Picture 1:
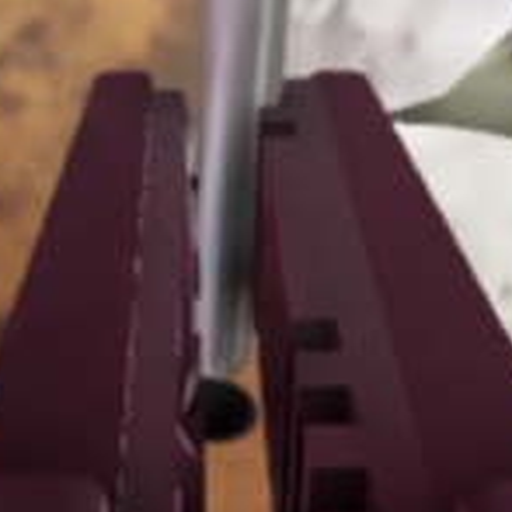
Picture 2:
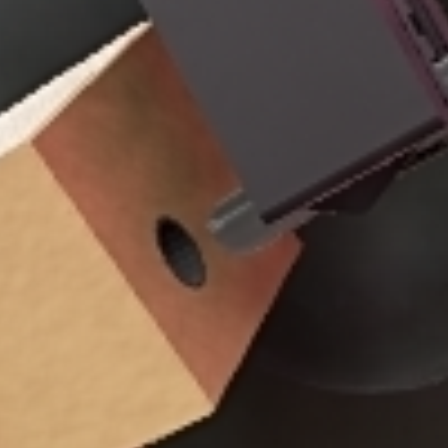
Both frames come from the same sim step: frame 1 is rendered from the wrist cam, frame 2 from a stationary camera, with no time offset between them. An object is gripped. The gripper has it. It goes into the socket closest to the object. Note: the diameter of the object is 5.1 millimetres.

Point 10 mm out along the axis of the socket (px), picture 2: x=277, y=199
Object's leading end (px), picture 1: x=219, y=356

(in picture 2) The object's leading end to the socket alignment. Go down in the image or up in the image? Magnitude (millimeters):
0 mm
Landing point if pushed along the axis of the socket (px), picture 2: x=181, y=257
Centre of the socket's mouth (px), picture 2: x=180, y=252

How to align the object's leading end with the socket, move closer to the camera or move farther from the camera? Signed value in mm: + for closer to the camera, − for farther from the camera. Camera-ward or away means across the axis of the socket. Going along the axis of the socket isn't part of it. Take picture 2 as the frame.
0
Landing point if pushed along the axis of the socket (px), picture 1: x=216, y=404
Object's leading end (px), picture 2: x=224, y=234
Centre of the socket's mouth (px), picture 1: x=212, y=409
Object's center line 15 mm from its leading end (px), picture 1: x=233, y=186

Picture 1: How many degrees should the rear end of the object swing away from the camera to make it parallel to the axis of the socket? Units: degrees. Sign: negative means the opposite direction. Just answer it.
+3

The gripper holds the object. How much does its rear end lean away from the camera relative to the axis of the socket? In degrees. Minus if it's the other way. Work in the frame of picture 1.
-3
